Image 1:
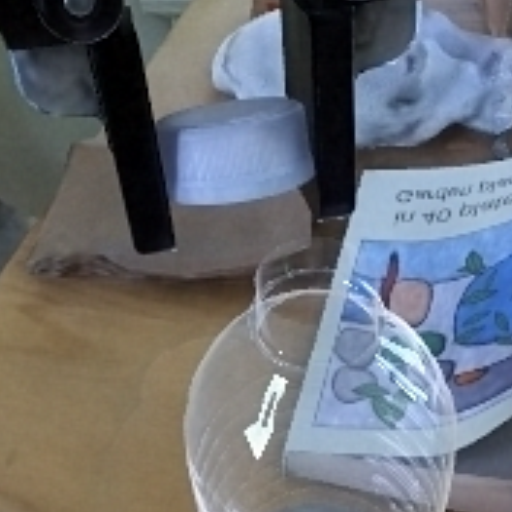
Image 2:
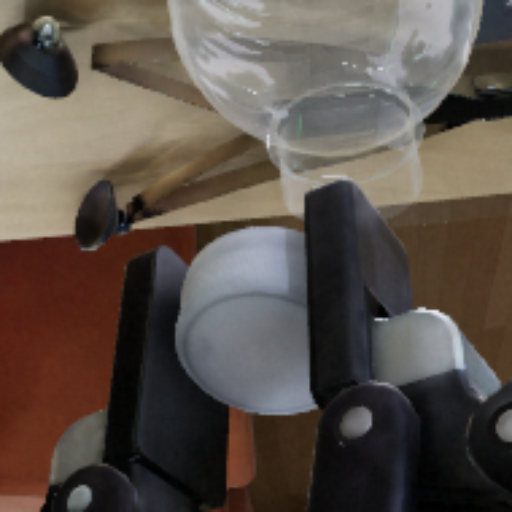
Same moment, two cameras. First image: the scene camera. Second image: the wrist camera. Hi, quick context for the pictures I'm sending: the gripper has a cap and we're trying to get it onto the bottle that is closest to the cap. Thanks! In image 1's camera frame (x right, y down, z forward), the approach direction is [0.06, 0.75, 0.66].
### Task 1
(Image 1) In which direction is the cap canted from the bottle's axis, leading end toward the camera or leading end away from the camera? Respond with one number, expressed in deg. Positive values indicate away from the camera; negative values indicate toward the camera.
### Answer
-22
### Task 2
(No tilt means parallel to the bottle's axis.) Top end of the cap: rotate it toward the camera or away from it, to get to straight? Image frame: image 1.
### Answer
Toward
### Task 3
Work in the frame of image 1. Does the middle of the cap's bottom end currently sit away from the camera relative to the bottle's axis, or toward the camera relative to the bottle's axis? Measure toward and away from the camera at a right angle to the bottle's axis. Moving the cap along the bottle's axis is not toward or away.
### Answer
Away
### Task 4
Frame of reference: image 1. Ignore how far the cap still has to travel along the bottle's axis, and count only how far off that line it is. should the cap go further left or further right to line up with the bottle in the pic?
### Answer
further right
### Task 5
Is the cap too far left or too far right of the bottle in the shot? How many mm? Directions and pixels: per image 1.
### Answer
Left, 13 mm
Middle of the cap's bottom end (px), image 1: (237, 179)
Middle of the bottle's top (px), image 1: (317, 313)
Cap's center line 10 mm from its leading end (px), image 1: (229, 123)
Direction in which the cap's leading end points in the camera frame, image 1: [0.13, 0.93, 0.33]
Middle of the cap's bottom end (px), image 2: (275, 300)
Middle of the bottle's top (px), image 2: (346, 142)
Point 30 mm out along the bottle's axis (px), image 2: (367, 293)
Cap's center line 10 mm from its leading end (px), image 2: (267, 345)
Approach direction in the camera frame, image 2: [-0.09, -0.79, 0.61]
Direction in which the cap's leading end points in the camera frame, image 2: [0.10, -0.54, 0.84]
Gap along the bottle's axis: 30 mm
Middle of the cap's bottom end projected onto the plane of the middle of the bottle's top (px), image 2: (263, 145)
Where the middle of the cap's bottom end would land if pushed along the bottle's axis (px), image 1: (249, 299)
